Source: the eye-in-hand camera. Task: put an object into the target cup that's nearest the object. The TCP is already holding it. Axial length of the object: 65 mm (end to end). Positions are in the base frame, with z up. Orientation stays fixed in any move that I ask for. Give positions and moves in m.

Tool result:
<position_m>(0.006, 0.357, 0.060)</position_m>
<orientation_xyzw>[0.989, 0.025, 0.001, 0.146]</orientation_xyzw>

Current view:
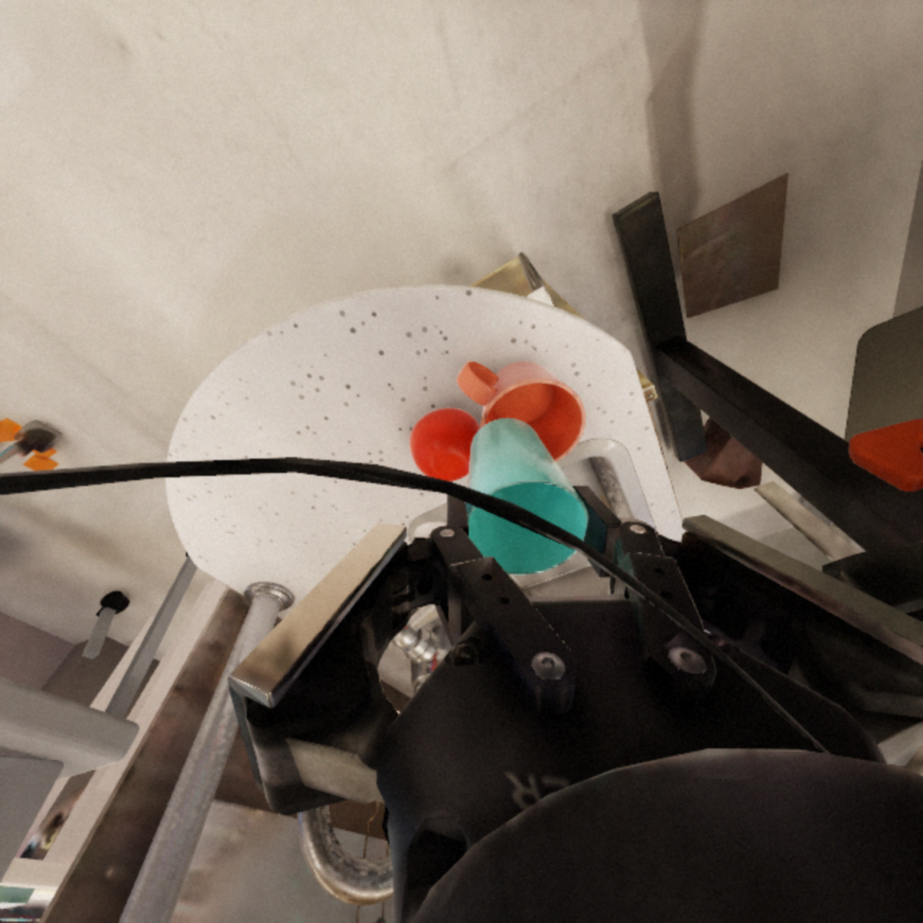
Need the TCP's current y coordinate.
0.357

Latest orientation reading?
[0.989, 0.025, 0.001, 0.146]

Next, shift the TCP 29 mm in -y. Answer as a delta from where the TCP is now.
(0.000, -0.029, 0.000)
